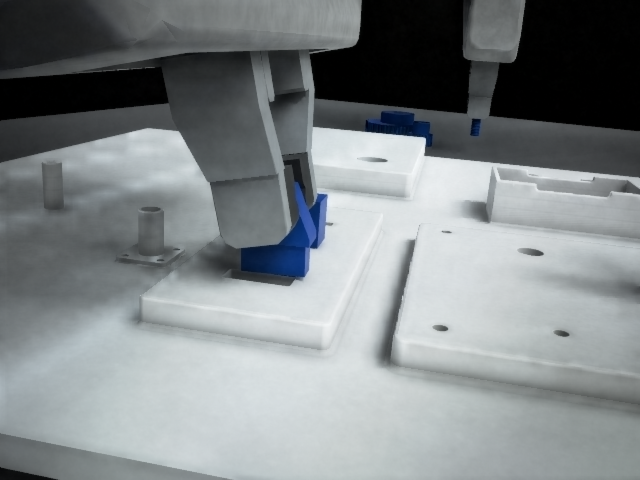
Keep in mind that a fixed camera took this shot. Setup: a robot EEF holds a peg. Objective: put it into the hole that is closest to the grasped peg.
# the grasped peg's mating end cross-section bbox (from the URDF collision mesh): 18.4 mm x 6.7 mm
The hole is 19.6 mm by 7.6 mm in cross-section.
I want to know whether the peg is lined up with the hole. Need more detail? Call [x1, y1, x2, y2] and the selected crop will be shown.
[170, 190, 340, 360]
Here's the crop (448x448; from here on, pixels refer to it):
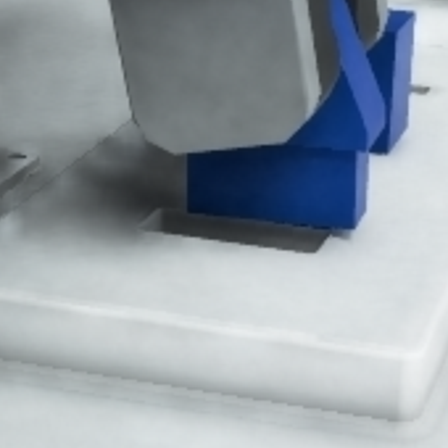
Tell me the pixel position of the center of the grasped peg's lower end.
[277, 211]
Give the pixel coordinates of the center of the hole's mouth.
[235, 229]
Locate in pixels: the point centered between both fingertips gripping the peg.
[279, 108]
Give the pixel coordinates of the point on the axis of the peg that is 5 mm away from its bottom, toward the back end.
[278, 167]
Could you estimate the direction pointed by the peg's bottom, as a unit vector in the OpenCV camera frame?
[-0.04, 0.95, 0.30]
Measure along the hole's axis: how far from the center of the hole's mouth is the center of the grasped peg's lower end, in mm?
1.3 mm
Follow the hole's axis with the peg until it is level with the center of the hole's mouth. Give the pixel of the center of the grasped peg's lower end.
[277, 222]
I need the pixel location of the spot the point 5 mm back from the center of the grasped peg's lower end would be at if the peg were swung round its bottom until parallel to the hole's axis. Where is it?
[280, 167]
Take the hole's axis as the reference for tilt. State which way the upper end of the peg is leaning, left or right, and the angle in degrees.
Left, 1.8 degrees
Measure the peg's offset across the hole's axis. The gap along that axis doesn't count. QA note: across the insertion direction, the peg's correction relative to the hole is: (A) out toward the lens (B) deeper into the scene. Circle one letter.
A
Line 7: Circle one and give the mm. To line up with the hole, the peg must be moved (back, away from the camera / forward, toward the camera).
Forward, toward the camera, 2.6 mm
